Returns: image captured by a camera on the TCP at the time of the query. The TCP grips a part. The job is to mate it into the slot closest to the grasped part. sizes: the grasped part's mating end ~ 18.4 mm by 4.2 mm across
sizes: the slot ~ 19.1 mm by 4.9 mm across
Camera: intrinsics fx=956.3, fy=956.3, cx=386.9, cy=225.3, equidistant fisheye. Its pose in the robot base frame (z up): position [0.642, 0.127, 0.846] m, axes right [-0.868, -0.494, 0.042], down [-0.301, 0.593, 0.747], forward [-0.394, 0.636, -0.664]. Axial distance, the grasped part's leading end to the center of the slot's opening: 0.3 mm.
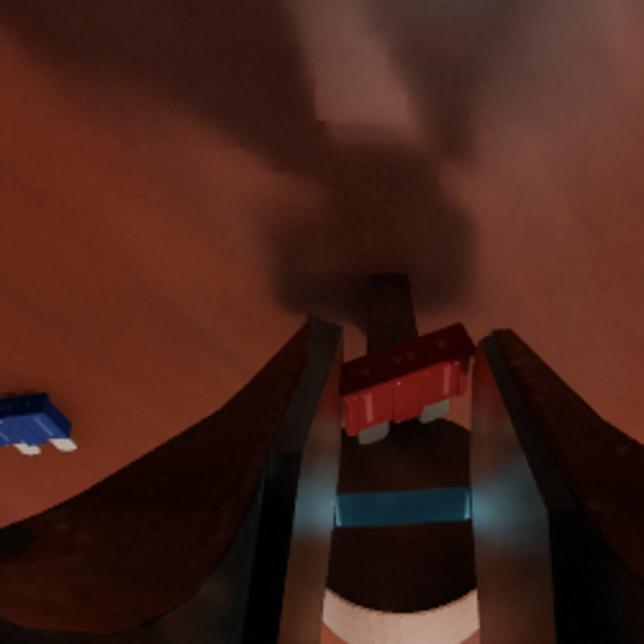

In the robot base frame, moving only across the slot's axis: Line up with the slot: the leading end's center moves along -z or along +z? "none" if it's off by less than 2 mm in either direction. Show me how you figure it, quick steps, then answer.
Move right ≈ -0.5 mm, along [-0.85, -0.52, 0.02]
Move to the far side ≈ -12.8 mm, along [-0.02, -0.01, -1.00]
z: -0.5 × 0.02 + -12.8 × -1.0 = 12.8 mm
So: +z
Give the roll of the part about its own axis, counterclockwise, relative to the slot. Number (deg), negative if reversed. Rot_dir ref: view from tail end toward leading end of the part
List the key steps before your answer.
Across its leading end, its midline runs from x=359, y=445 to x=446, y=413
Matched to the slot, that would run from x=355, y=431 to x=450, y=426
So it's rolled about 20° counterclockwise
So: +20
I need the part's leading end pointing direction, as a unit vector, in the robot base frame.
[-0.50, 0.86, -0.01]
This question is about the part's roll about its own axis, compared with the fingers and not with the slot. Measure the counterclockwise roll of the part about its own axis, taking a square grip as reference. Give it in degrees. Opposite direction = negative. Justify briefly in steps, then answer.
Across its leading end, its midline runs from x=359, y=445 to x=446, y=413
Square in the fingers, that would run from x=355, y=428 to x=450, y=430
So it's rolled about 24° counterclockwise
So: +24
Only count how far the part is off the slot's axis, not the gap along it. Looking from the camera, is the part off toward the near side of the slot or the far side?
Far side
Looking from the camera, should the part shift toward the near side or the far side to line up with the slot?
Near side
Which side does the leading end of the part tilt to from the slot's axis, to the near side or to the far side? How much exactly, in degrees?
1° to the far side
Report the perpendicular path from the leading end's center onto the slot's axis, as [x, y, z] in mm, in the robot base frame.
[0.7, 0.4, 12.8]
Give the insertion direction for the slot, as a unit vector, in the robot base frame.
[-0.52, 0.85, 0.00]
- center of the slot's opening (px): x=402, y=507
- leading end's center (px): x=403, y=429
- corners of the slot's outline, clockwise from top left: x=335, y=495, x=467, y=488, x=470, y=518, x=336, y=526
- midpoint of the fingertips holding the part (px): x=407, y=318
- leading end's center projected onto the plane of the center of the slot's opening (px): x=403, y=430
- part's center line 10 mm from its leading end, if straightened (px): x=402, y=394
